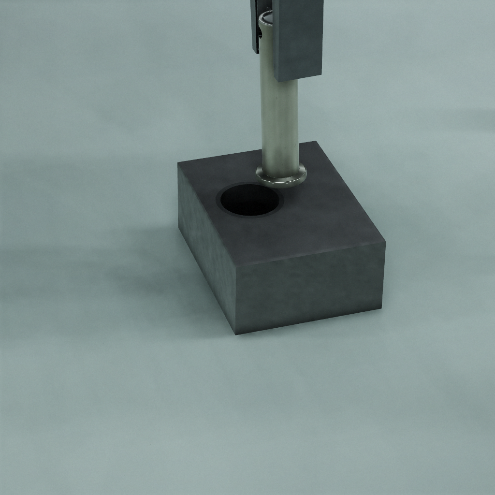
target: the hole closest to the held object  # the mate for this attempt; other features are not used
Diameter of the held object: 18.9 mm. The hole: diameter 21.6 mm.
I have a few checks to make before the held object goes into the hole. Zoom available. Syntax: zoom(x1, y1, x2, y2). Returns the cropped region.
zoom(190, 60, 370, 240)
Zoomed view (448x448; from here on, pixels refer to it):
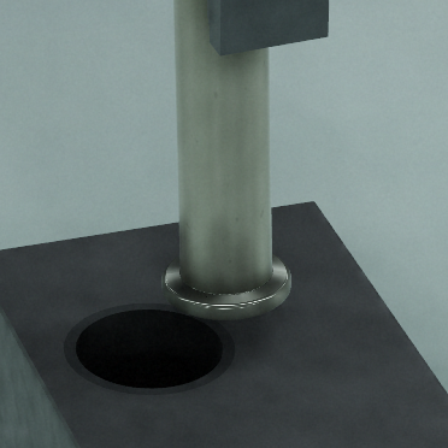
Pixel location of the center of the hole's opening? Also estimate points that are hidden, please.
[149, 348]
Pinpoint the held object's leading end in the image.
[226, 289]
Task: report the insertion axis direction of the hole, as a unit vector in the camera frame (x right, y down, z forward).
[-0.01, 0.83, 0.56]
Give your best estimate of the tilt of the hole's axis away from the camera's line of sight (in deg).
58
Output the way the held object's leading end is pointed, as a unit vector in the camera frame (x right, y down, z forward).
[0.03, 0.85, 0.53]
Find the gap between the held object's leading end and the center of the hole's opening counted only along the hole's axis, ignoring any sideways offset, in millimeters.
8.3
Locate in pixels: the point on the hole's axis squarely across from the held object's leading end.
[150, 300]
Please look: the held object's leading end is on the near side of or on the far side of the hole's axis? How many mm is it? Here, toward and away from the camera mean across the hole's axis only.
3.4 mm to the far side
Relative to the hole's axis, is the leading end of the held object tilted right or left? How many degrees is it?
2° right
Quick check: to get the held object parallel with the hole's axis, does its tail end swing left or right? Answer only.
Right
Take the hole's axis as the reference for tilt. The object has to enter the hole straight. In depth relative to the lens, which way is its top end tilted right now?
Away from the lens
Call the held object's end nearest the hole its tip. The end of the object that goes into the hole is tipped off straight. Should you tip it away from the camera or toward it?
away
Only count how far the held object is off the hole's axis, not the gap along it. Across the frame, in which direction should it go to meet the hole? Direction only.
left
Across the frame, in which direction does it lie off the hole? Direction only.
right
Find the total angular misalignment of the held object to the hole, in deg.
3
